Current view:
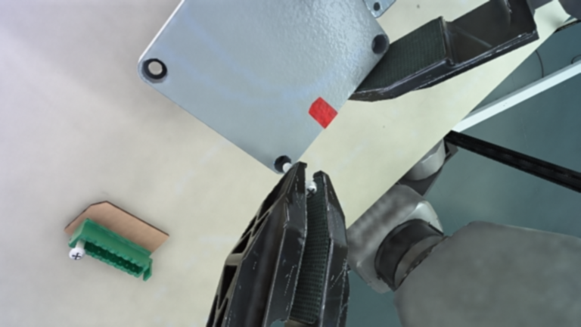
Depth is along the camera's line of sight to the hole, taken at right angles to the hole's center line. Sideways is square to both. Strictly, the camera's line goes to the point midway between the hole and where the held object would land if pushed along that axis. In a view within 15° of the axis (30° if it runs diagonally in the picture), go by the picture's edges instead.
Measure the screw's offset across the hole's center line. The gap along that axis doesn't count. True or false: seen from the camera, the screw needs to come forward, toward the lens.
False
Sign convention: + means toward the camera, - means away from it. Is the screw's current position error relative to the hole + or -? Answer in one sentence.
The error is +.
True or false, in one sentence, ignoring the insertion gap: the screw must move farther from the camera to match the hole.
True, it must move farther from the camera.
